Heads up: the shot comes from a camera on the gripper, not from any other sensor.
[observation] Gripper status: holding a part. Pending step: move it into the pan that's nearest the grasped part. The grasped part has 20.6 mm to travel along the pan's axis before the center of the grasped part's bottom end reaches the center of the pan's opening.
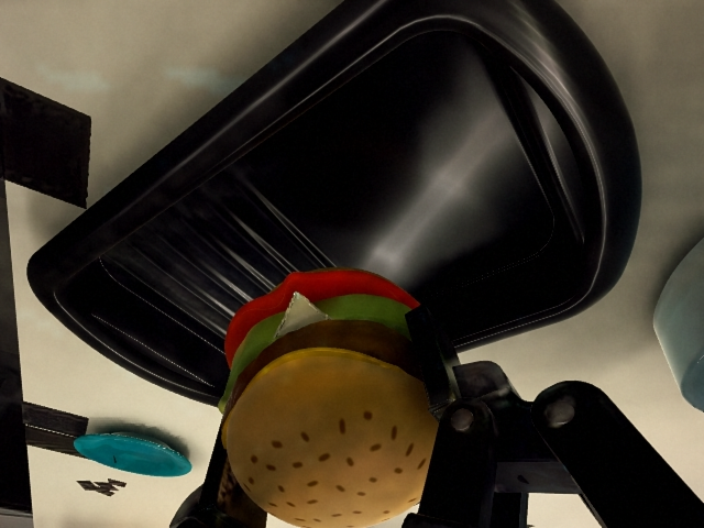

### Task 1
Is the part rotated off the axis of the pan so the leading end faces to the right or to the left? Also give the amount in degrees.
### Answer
left, 5°

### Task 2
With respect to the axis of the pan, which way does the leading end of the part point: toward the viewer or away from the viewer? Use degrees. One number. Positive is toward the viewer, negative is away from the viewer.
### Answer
-11

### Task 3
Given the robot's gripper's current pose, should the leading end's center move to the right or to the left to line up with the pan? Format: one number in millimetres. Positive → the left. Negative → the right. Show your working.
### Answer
Leading end at (338, 338), pan at (302, 296)
Gap along the axis ≈ 20.6 mm
Pushed straight in, it lands at (342, 299)
Its miss has a component of 40.3 px to the right
Scale that way ≈ 2.32 px/mm
Offset = 40.3 / 2.32 = 17.4 mm
Answer: 17.4

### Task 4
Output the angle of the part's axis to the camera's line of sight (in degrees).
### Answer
43°

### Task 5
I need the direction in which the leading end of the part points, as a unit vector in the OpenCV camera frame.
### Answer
[-0.05, -0.54, 0.84]

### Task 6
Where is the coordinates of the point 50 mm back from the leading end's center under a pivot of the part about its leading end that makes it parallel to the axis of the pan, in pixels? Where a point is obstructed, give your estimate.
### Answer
(324, 472)

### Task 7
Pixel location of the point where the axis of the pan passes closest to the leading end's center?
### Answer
(294, 334)
